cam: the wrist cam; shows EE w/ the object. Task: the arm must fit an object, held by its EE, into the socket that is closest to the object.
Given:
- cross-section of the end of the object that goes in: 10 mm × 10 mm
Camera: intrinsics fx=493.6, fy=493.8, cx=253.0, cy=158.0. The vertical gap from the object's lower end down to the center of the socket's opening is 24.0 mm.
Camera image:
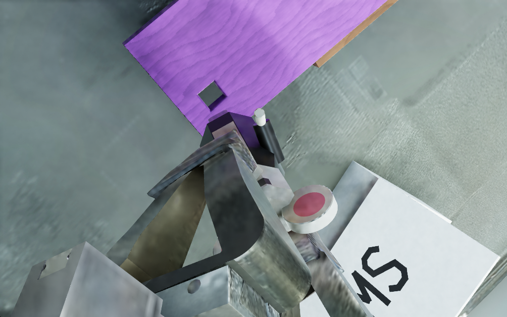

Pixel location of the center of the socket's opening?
(212, 95)
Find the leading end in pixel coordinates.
(220, 119)
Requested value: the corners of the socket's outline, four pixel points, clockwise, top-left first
(197, 94), (214, 80), (227, 96), (210, 110)
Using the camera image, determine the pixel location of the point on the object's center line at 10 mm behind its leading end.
(224, 127)
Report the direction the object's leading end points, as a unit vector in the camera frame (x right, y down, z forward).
[-0.25, -0.46, 0.85]
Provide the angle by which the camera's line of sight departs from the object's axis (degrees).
26°
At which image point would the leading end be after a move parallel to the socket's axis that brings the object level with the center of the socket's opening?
(205, 105)
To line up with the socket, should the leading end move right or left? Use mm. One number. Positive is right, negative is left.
4.0
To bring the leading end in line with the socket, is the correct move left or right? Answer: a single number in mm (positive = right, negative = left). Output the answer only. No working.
4.0
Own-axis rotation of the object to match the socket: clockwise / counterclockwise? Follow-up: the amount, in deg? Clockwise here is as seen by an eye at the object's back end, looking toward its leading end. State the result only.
Counterclockwise, 8°
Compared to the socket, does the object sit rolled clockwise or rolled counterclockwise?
Clockwise
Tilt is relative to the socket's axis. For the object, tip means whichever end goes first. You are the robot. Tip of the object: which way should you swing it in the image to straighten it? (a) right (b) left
b
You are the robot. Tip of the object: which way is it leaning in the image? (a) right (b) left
a
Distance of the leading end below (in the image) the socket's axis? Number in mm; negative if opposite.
4.8
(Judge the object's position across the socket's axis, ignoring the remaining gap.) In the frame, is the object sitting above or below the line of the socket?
Below
